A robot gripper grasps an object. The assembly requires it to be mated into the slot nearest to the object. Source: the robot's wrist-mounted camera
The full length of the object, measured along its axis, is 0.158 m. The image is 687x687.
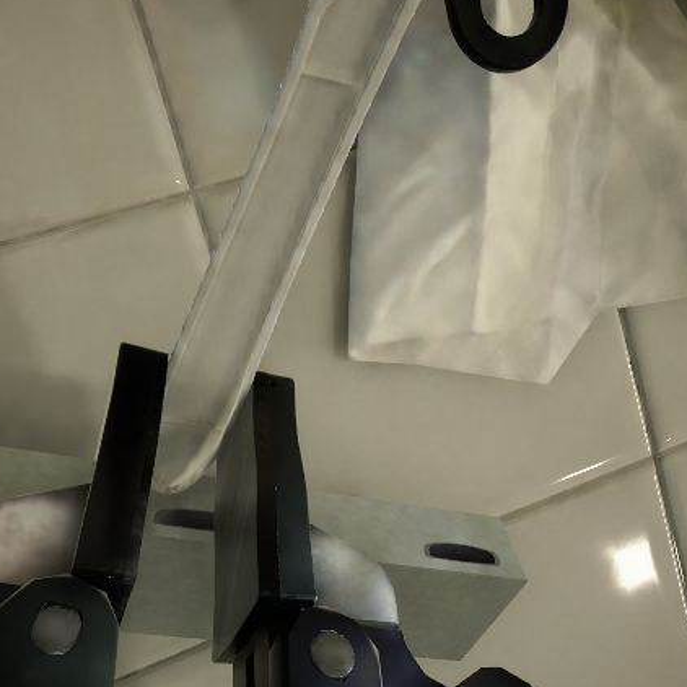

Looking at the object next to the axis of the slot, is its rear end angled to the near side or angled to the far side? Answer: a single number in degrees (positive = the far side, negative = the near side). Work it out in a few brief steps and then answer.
If it were straight, the object would be seen about 43° from end-on
It's seen about 29° from end-on
Its rear end leans 43 - 29 = 14° to the near side, so its leading end points to the far side
Final answer: -14
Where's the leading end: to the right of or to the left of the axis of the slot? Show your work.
Leading end at (165, 489), slot at (200, 520)
Gap along the axis ≈ 2.7 mm
Pushed straight in, it lands at (162, 499)
Its miss has a component of 42.3 px left
Scale that way ≈ 5.43 px/mm
Offset = 42.3 / 5.43 = 7.8 mm
Final answer: Left
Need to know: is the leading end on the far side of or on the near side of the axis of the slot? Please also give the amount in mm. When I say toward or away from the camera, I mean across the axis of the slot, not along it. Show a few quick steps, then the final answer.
Leading end at (165, 489), slot at (200, 520)
Gap along the axis ≈ 2.7 mm
Pushed straight in, it lands at (162, 499)
Its miss has a component of 8.2 px to the far side
Scale that way ≈ 4.11 px/mm
Offset = 8.2 / 4.11 = 2.0 mm
Final answer: 2.0 mm to the far side
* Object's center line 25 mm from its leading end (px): (195, 414)
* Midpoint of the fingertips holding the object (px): (196, 403)
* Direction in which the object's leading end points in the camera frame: [-0.29, 0.59, 0.76]
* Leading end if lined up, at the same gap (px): (203, 510)
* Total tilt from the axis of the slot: 14 degrees
